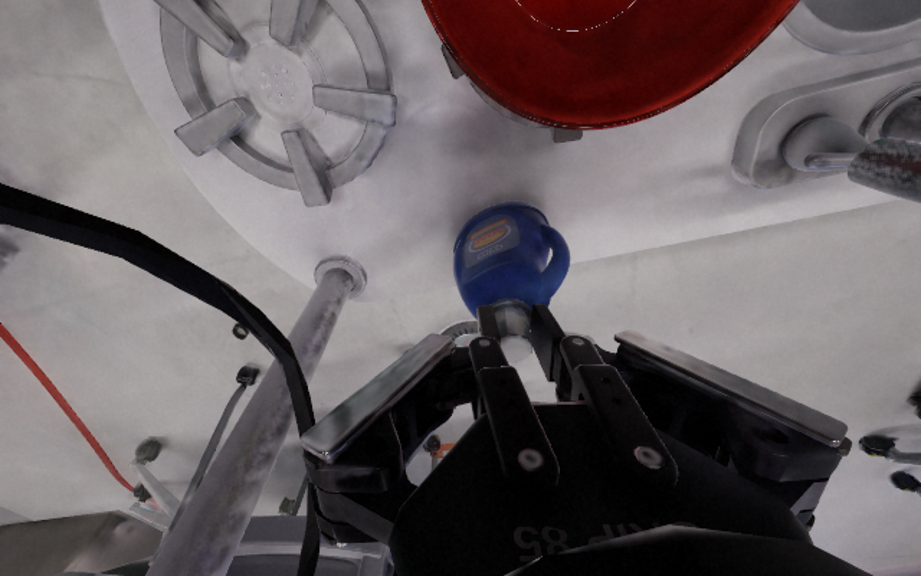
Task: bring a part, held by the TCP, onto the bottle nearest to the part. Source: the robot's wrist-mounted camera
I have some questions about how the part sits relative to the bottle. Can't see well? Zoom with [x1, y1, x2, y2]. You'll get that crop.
[450, 250, 600, 400]
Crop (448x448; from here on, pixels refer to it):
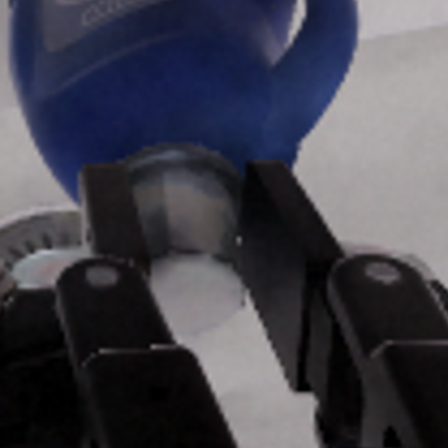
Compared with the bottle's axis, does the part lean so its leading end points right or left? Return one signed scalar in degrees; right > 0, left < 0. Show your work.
Leading end at (172, 199)
20 mm back along its center line: (182, 279)
If it were straight, that would be at (185, 279)
The difference has a component of 3.2 px left
At about 6.21 px/mm, that's 3.2 / 6.21 = 0.5 mm
Its back end leans asin(0.5 / 20) = 1° that way, so its leading end points right
Answer: 1
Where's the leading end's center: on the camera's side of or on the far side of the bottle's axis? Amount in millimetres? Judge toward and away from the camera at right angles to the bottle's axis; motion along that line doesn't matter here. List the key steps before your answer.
Leading end at (172, 199), bottle at (180, 190)
Gap along the axis ≈ 4.4 mm
Pushed straight on, it lands at (169, 183)
Its miss has a component of 8.2 px towards the camera
Scale that way ≈ 4.2 px/mm
Offset = 8.2 / 4.2 = 2.0 mm
Answer: 2.0 mm to the camera's side
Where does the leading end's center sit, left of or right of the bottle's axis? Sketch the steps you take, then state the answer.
Leading end at (172, 199), bottle at (180, 190)
Gap along the axis ≈ 4.4 mm
Pushed straight on, it lands at (169, 183)
Its miss has a component of 9.4 px left
Scale that way ≈ 5.52 px/mm
Offset = 9.4 / 5.52 = 1.7 mm
Answer: Left
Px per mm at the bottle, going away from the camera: 4.2
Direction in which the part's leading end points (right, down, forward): [0.04, -0.58, 0.82]
